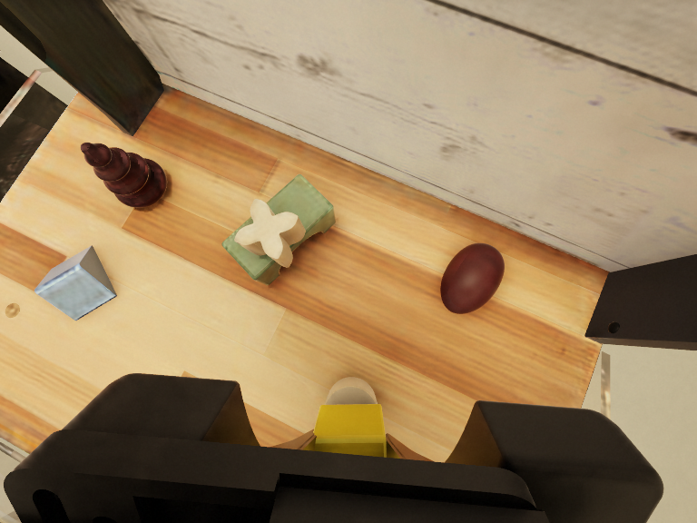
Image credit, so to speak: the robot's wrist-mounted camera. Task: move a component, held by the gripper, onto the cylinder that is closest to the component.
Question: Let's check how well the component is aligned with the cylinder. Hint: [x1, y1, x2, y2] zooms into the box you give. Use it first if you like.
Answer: [240, 343, 420, 523]
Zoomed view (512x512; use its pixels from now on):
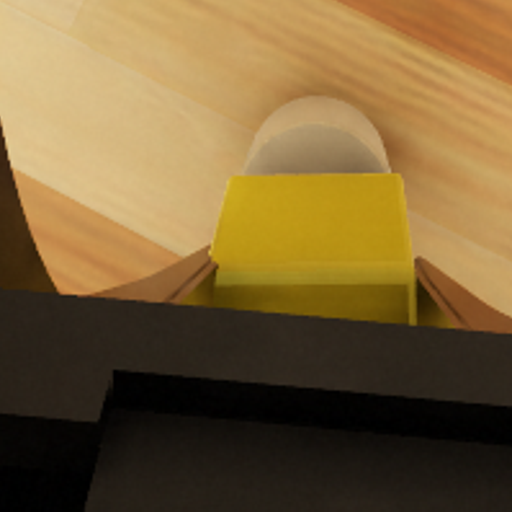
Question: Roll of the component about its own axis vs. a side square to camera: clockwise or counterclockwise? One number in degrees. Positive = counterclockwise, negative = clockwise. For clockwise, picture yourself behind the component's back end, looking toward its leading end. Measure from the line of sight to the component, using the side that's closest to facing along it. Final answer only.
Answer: 5
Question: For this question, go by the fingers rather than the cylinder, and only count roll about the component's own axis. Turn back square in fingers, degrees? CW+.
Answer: +5°
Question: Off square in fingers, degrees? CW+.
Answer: -5°
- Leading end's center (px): (317, 257)
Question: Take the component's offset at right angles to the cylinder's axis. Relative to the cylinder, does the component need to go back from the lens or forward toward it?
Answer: Forward toward the lens, 6 mm.
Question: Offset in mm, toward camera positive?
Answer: -6 mm
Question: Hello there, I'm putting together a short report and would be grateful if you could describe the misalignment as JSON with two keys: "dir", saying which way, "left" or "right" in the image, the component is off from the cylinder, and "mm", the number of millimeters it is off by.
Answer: {"dir": "right", "mm": 1}
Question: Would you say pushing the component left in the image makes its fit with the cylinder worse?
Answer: No
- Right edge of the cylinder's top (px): (397, 214)
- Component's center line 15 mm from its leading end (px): (315, 312)
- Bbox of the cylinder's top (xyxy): [233, 122, 396, 297]
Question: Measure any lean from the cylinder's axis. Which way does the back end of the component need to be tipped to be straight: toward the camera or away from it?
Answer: The back end needs to be tipped toward the camera.
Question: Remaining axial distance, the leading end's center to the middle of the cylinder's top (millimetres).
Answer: Unclear when looking along the axis: roughly 0 to 15 mm. A look from the side would help.
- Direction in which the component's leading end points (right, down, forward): [0.04, -0.02, 1.00]
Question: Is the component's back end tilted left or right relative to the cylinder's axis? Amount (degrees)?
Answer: 0 degrees
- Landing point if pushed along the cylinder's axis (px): (318, 246)
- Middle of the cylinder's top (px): (315, 208)
